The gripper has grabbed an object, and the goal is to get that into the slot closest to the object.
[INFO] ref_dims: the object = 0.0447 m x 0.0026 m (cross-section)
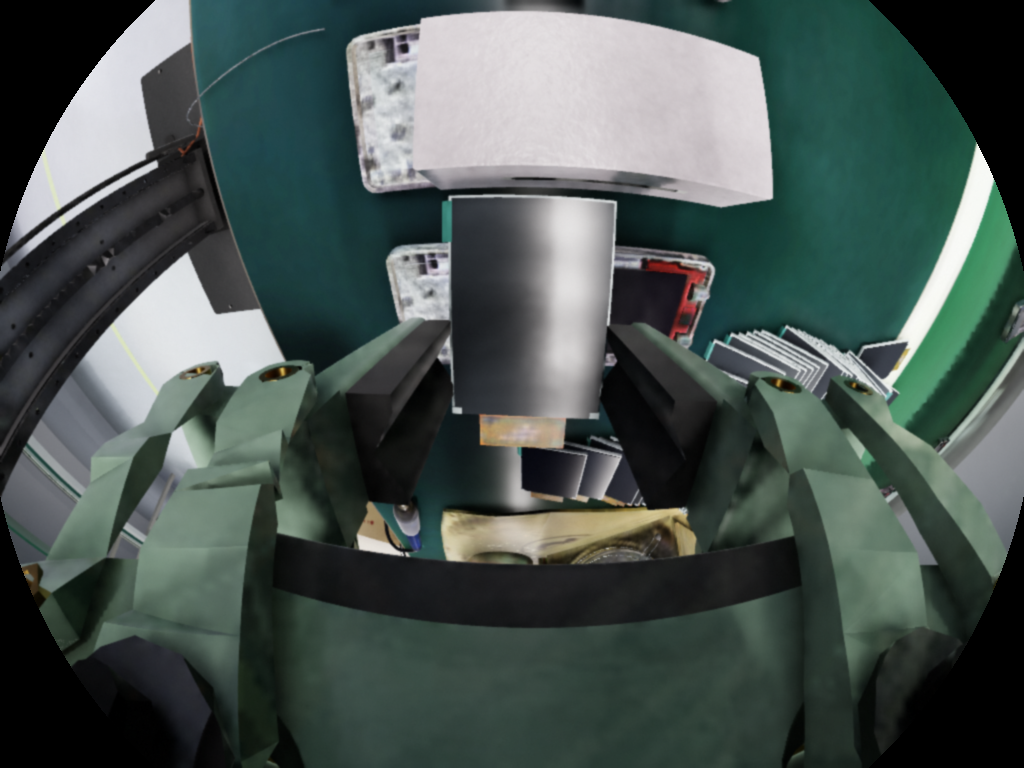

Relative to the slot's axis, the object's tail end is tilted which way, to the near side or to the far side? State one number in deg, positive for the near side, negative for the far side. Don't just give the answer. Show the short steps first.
Leading end at (528, 194)
50 mm back along its center line: (525, 380)
If it were straight, that would be at (527, 381)
The difference has a component of 1.3 px to the far side
At about 1.26 px/mm, that's 1.3 / 1.26 = 1.0 mm
Its tail end leans asin(1.0 / 50) = 1° that way, so its leading end points to the near side
Final answer: -1
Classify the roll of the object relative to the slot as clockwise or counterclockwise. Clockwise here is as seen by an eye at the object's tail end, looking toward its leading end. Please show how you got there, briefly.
Across its leading end, its midline runs from (441, 196) to (616, 199)
Matched to the slot, that would run from (441, 196) to (615, 199)
So it's rolled about 2° counterclockwise
Final answer: counterclockwise
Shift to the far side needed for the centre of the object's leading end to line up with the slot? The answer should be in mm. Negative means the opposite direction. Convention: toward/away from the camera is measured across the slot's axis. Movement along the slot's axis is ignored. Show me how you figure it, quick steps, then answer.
Leading end at (528, 194), slot at (597, 181)
Gap along the axis ≈ 4.6 mm
Pushed straight in, it lands at (528, 177)
Its miss has a component of 2.9 px to the near side
Scale that way ≈ 0.81 px/mm
Offset = 2.9 / 0.81 = 3.6 mm
Final answer: 3.6
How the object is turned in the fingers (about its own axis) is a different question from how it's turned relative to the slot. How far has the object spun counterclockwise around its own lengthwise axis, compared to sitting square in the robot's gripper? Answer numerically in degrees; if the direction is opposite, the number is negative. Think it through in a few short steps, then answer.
Across its leading end, its midline runs from (441, 196) to (616, 199)
Square in the fingers, that would run from (441, 196) to (615, 199)
So it's rolled about 2° counterclockwise
Final answer: 2
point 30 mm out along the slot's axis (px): (595, 292)
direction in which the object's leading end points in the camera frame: [0.01, -0.93, -0.36]
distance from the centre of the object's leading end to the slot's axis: 17.9 mm
